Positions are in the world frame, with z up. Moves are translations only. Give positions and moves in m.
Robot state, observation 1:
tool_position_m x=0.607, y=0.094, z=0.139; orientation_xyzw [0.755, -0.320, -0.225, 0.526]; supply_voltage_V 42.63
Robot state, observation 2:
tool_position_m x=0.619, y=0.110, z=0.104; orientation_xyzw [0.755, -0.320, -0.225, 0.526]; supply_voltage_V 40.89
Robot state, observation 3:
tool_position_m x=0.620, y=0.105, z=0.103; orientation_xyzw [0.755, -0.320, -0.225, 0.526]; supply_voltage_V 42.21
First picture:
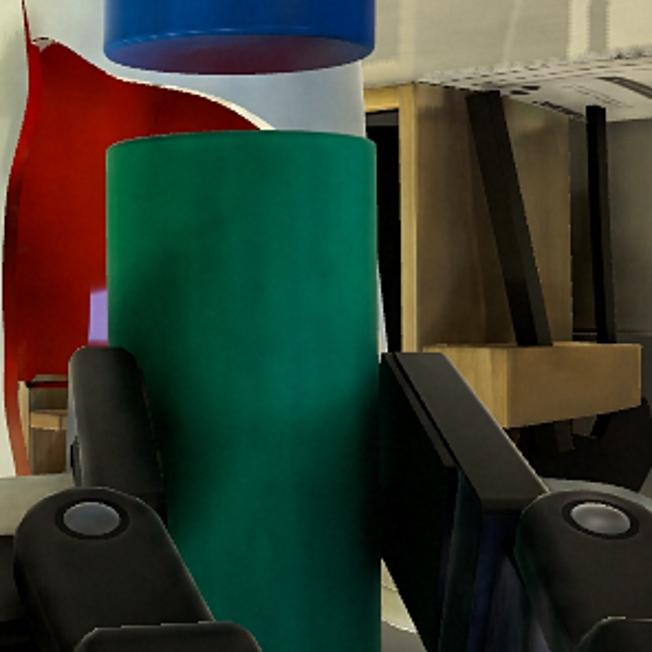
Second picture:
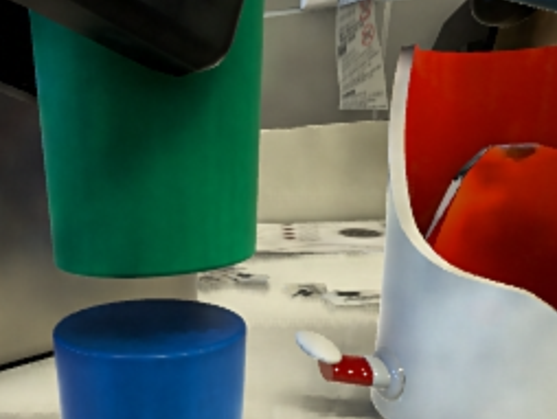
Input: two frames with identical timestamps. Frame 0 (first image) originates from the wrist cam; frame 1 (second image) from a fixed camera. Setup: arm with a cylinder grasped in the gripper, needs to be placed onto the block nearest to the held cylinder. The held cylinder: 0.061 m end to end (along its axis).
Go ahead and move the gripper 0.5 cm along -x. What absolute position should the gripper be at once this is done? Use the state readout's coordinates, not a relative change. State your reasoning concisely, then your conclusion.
Now at x=0.620, y=0.105, z=0.103
Move by x=-0.005, y=0.000, z=0.000
x: 0.620 - 0.005 = 0.615
y: 0.105 + 0.000 = 0.105
z: 0.103 + 0.000 = 0.103
So: x=0.615, y=0.105, z=0.103
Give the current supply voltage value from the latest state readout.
42.21 V
